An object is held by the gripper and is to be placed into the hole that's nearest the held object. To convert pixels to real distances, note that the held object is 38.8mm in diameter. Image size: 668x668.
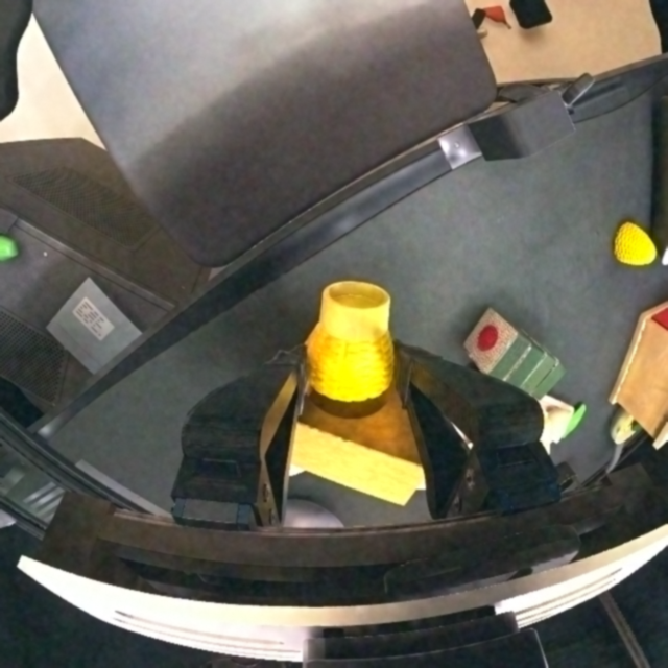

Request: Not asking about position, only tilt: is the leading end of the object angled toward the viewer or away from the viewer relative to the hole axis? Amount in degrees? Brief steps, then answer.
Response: If it were straight, the object would be seen about 41° from end-on
It's seen about 52° from end-on
Its tail end leans 52 - 41 = 11° away from the viewer, so its leading end points toward the viewer
Answer: toward, 11 degrees
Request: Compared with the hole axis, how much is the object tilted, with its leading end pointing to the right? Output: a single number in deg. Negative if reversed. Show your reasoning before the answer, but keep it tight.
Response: Leading end at (348, 374)
30 mm back along its center line: (354, 314)
If it were straight, that would be at (355, 322)
The difference has a component of 2.7 px to the left
At about 2.59 px/mm, that's 2.7 / 2.59 = 1.0 mm
Its tail end leans asin(1.0 / 30) = 2° that way, so its leading end points to the right
Answer: 2
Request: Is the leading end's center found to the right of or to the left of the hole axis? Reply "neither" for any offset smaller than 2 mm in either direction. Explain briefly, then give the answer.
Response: Leading end at (348, 374), hole at (348, 381)
Gap along the axis ≈ 5.1 mm
Pushed straight in, it lands at (347, 381)
Its miss has a component of 1.1 px to the left
Scale that way ≈ 2.21 px/mm
Offset = 1.1 / 2.21 = 0.5 mm
Answer: neither
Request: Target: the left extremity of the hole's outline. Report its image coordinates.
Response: (304, 375)
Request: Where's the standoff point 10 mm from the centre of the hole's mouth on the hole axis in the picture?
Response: (350, 367)
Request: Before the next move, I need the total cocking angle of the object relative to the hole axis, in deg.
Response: 11 degrees
